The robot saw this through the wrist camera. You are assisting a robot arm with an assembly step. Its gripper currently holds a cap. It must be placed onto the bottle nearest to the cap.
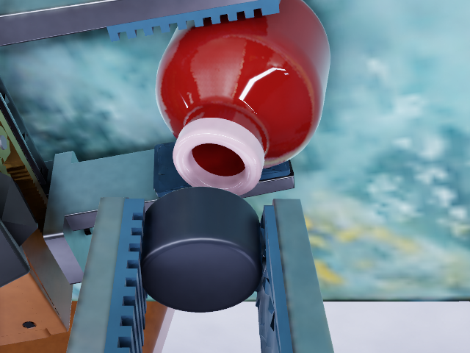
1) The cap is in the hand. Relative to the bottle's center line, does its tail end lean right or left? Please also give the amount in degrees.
Right, 13°

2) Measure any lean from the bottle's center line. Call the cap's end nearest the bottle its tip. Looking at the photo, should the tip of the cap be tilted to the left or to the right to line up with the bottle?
To the right.

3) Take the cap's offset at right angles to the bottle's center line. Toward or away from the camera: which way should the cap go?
Toward the camera

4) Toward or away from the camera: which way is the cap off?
Away from the camera

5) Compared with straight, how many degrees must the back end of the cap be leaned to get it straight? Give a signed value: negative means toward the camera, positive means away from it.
+7°
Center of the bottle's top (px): [215, 167]
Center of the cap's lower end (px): [201, 228]
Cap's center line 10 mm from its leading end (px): [200, 264]
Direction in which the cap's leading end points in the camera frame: [-0.04, -0.68, 0.73]
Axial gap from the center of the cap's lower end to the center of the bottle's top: 17.0 mm
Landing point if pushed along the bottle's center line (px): [218, 173]
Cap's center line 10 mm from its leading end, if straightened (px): [189, 265]
